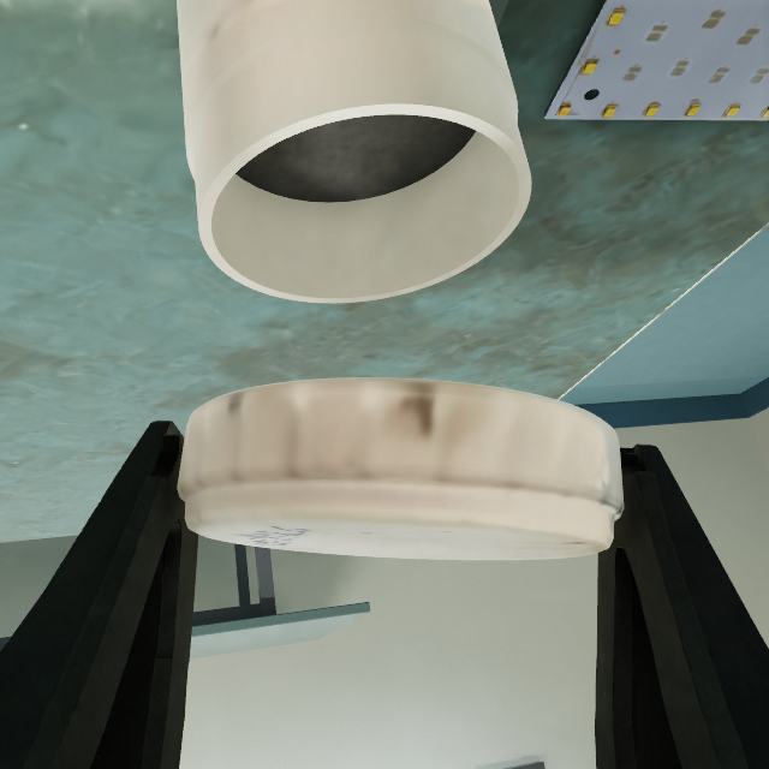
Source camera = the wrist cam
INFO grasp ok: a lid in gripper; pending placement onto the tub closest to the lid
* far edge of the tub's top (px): [380, 299]
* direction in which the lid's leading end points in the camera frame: [0.05, -0.96, 0.29]
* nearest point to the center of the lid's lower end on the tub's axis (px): [403, 427]
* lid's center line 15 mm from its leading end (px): [397, 539]
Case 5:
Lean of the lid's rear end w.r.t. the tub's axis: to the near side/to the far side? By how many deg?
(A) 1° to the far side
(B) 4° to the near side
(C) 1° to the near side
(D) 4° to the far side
D
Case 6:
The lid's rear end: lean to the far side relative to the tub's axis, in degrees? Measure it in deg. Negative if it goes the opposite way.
+4
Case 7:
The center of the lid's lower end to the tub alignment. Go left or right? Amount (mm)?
right, 0.6 mm
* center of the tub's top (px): [367, 223]
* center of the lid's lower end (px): [401, 438]
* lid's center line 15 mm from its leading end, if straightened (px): [418, 537]
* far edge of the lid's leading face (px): [410, 474]
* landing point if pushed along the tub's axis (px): [367, 240]
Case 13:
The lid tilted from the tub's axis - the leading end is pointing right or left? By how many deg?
right, 12°
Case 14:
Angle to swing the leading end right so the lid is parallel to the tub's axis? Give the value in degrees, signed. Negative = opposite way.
-12
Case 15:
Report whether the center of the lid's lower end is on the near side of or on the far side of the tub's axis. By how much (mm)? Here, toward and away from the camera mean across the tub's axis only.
far side, 5.1 mm
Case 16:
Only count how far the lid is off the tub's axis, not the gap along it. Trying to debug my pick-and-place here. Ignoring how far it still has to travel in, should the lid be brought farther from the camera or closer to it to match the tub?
Closer
